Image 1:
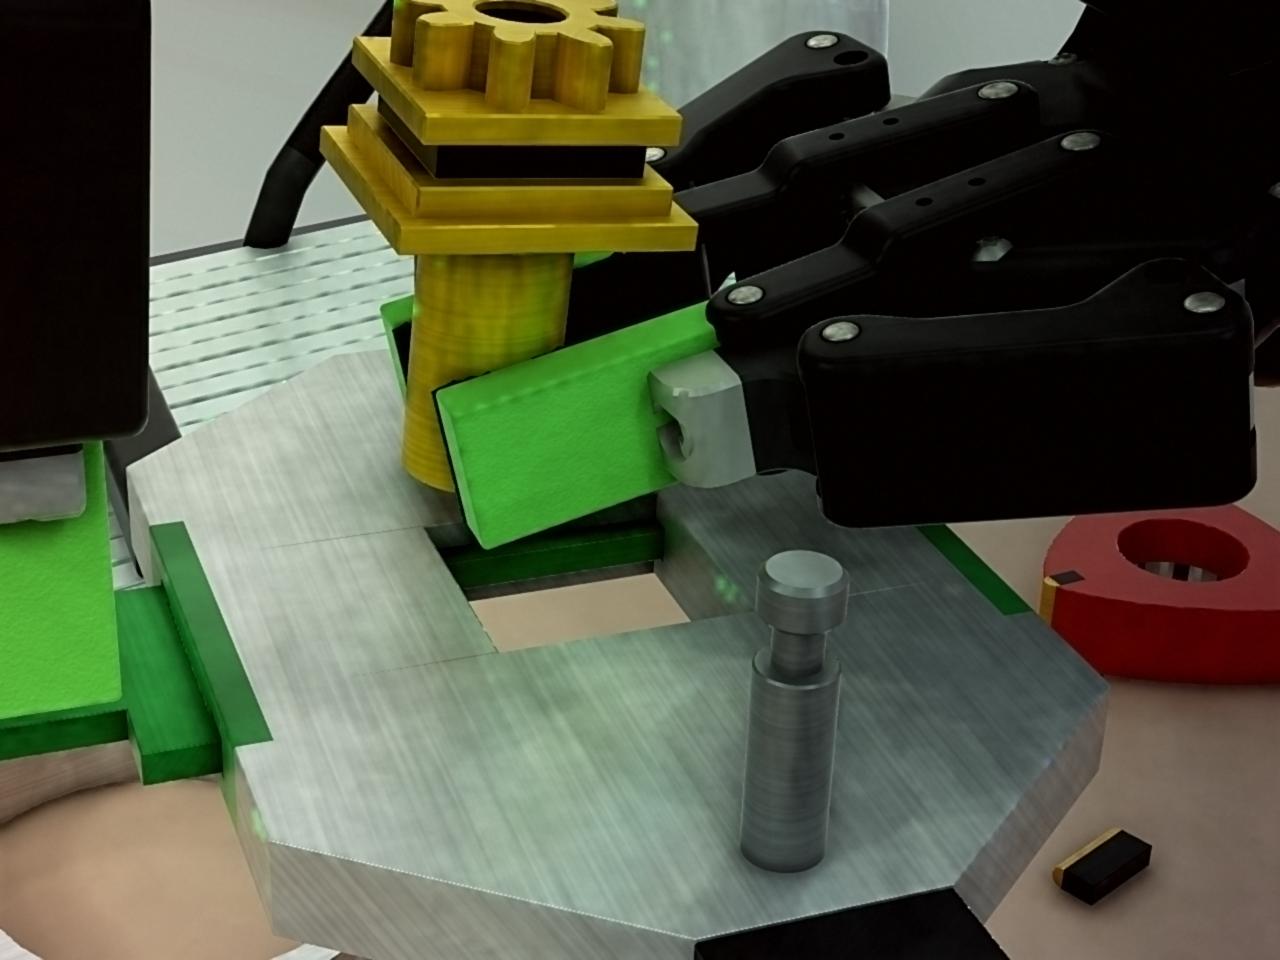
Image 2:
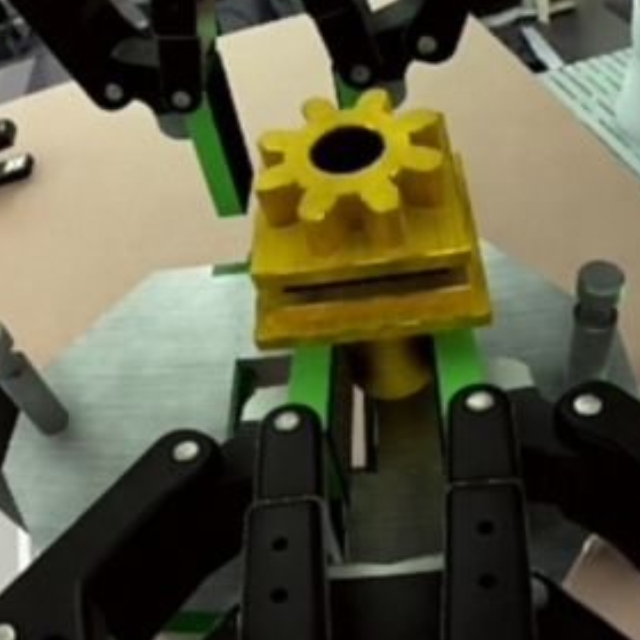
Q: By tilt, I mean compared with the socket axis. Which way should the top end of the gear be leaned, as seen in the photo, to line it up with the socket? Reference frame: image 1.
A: Left
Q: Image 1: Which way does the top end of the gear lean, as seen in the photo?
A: Right
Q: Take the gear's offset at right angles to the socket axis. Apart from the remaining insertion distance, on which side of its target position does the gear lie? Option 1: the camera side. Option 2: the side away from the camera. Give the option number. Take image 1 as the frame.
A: 2
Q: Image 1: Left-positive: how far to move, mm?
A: -16 mm
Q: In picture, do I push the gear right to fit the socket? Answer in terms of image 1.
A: Yes
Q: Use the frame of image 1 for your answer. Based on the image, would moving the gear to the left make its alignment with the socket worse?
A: Yes
